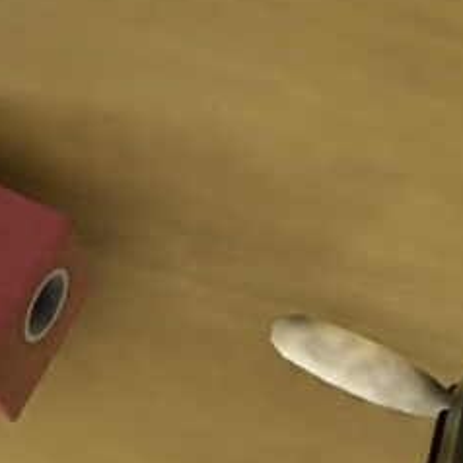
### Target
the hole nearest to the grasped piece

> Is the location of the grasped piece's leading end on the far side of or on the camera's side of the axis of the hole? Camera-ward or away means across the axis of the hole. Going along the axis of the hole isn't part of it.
camera's side
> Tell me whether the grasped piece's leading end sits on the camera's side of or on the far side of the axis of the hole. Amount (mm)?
camera's side, 5.0 mm
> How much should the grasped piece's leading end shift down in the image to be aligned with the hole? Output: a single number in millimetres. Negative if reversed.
8.4
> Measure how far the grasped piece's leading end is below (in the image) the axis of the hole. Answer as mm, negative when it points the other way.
-8.4
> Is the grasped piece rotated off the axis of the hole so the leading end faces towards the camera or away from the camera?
towards
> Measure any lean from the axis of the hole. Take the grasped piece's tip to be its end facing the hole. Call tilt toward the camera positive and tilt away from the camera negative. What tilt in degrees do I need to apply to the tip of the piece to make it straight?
-4°
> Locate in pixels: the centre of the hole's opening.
(46, 305)
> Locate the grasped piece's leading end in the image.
(272, 325)
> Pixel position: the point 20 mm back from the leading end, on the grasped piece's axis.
(433, 400)
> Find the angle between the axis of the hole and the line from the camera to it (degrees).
70°
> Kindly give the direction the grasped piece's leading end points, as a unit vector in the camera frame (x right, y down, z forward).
[-0.91, -0.41, -0.09]
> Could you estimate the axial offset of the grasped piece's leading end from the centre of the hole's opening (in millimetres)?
25.5 mm
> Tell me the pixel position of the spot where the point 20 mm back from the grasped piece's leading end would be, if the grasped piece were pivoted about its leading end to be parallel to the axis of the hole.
(435, 399)
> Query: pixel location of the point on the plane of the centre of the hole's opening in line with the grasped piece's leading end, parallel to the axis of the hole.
(62, 231)
